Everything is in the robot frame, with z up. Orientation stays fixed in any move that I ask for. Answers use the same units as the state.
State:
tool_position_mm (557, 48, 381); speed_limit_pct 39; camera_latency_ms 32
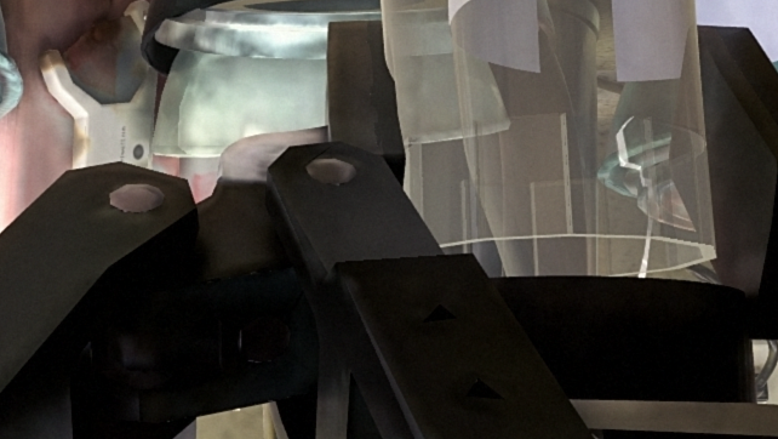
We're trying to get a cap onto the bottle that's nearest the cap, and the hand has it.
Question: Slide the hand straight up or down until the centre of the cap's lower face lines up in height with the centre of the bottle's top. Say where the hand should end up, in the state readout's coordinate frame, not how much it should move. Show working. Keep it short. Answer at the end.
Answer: Now at (557, 48, 381)
Move by (0, 0, -4)
x: 557 + 0 = 557
y: 48 + 0 = 48
z: 381 - 4 = 377
So: (557, 48, 377)
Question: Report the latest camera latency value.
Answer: 32 ms
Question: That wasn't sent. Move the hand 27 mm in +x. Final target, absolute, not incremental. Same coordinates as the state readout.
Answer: (584, 48, 381)
